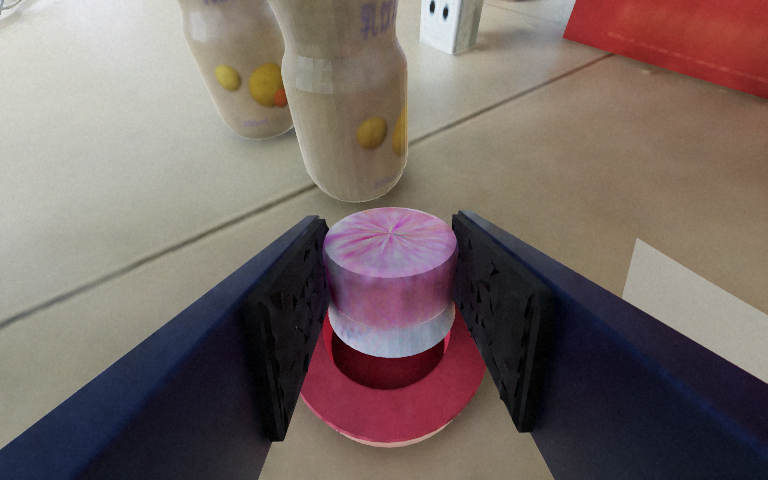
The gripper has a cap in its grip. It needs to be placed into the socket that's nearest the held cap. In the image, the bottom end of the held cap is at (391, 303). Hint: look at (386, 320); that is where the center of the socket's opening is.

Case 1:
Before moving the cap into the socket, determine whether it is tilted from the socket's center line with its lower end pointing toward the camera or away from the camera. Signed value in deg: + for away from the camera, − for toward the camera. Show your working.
Lower end at (391, 303)
20 mm back along its center line: (390, 249)
If it were straight, that would be at (389, 268)
The difference has a component of 20.4 px away from the camera
At about 3.1 px/mm, that's 20.4 / 3.1 = 6.6 mm
Its upper end leans asin(6.6 / 20) = 19° that way, so its lower end points toward the camera
Answer: -19
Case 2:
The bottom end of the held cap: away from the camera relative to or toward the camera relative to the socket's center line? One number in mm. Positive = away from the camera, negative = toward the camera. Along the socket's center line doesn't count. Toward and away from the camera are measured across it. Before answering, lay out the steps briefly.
Lower end at (391, 303), socket at (386, 320)
Gap along the axis ≈ 8.6 mm
Pushed straight in, it lands at (391, 314)
Its miss has a component of 5.1 px away from the camera
Scale that way ≈ 2.86 px/mm
Offset = 5.1 / 2.86 = 1.8 mm
Answer: 1.8
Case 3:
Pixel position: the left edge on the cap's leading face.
(328, 305)
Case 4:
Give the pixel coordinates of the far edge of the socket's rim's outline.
(383, 267)
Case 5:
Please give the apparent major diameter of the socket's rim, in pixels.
128 px
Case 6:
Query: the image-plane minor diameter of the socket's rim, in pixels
122 px
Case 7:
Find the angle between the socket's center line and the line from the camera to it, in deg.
23°
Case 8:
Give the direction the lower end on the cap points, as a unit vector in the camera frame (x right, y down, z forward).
[0.02, 0.84, 0.54]
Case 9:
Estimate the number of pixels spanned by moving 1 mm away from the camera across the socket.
2.9
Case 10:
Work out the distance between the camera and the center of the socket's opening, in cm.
10.0 cm
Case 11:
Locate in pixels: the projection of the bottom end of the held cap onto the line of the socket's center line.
(385, 308)
